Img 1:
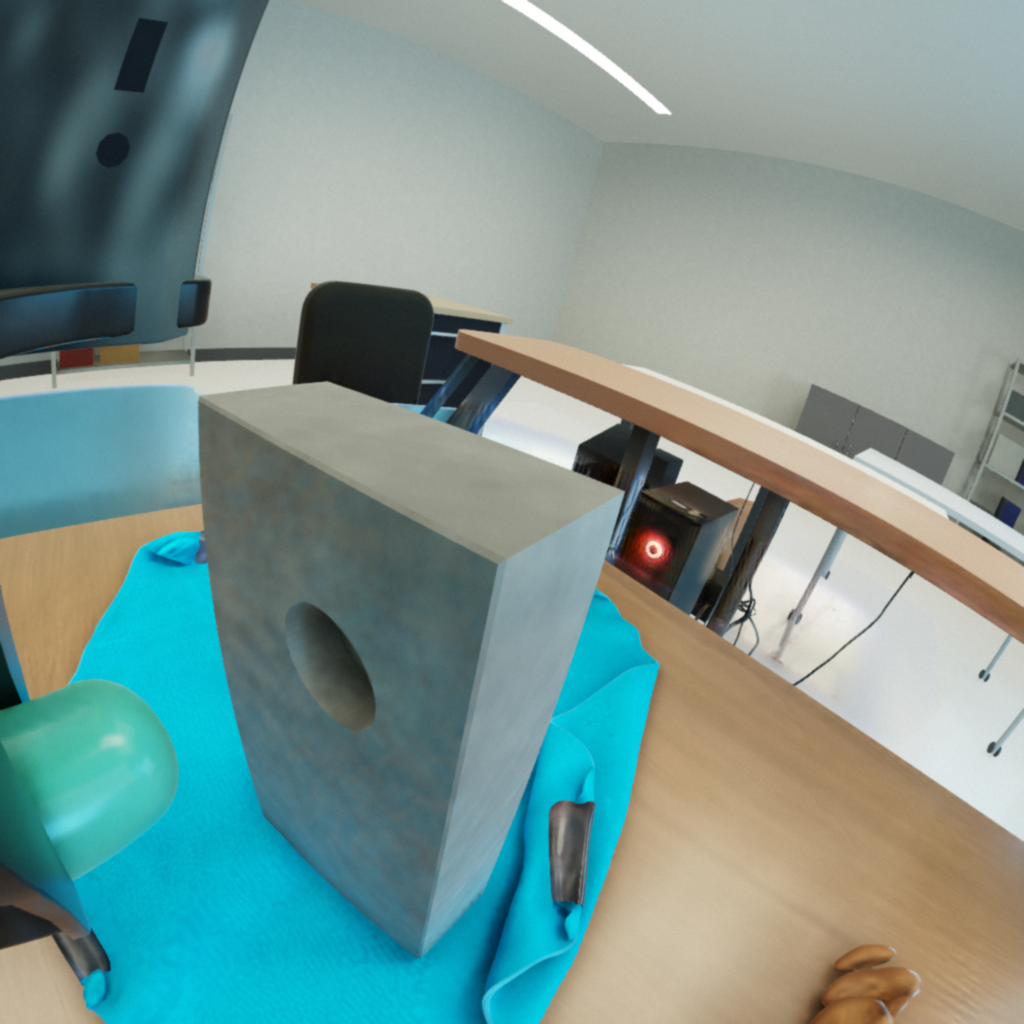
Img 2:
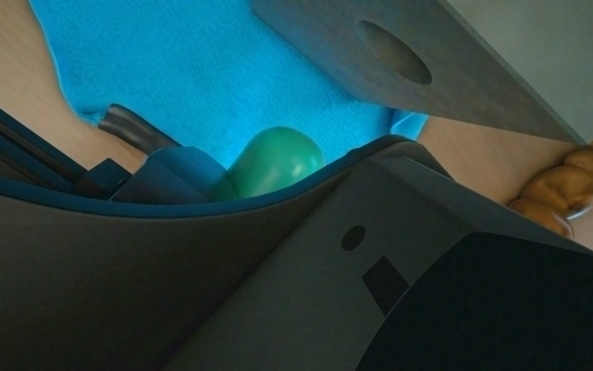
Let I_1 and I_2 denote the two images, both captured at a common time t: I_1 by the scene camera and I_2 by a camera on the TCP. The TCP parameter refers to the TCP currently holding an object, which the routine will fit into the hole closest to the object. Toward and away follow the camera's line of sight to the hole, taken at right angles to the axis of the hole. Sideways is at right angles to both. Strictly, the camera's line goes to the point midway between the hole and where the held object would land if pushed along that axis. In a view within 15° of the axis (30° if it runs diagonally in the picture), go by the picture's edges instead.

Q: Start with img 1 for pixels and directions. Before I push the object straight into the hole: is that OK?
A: Not yet. Tilt the object's back end 8° down in the image and 4° towards the camera, pivoting on its leading end. Move the object 1.5 mm down in the image and 1.8 mm towards the camera. Then guide it straight in.
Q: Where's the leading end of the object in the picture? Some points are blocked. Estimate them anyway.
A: (171, 739)
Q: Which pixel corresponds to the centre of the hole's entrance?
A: (326, 668)
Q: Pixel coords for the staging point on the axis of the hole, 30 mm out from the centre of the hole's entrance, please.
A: (167, 753)
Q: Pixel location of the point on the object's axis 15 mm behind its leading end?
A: (79, 768)
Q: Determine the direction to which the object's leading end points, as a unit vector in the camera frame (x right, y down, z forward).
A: [0.66, -0.15, 0.73]
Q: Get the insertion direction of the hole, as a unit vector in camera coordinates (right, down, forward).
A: [0.55, -0.24, 0.80]
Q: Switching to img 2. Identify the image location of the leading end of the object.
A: (313, 140)
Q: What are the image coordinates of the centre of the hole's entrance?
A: (392, 54)
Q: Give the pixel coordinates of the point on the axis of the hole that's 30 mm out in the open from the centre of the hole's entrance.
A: (316, 151)
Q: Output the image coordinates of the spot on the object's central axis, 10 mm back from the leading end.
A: (285, 167)
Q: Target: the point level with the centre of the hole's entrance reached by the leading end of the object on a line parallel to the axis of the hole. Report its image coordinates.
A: (384, 48)
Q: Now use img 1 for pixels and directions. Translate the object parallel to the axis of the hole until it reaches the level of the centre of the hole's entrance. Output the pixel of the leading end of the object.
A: (317, 663)
